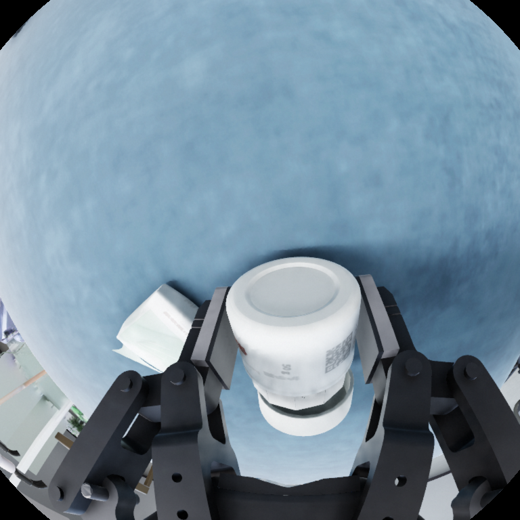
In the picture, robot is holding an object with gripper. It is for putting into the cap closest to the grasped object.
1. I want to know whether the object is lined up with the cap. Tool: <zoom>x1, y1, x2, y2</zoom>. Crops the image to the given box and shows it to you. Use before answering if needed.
<zoom>140, 250, 400, 510</zoom>
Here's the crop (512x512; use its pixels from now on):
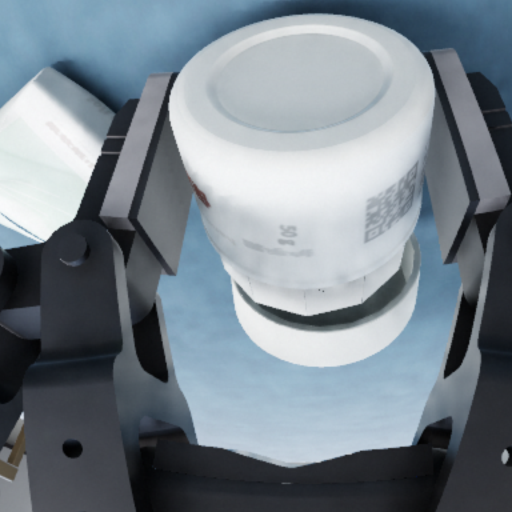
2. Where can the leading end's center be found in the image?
[313, 232]
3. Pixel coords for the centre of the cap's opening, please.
[325, 253]
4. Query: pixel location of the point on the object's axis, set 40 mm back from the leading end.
[302, 108]
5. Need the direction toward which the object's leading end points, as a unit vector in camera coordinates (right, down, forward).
[0.16, 0.88, 0.44]
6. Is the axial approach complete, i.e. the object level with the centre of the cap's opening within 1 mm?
no
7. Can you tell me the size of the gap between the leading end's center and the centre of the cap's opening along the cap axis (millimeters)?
12.9 mm
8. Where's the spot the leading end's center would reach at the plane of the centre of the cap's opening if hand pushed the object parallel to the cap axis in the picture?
[314, 264]
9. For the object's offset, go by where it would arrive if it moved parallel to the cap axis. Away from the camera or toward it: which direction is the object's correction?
Away from the camera.
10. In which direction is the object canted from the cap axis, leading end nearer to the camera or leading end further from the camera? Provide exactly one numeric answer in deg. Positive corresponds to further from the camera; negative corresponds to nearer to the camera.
8
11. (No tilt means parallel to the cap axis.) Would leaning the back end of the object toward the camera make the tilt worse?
Yes
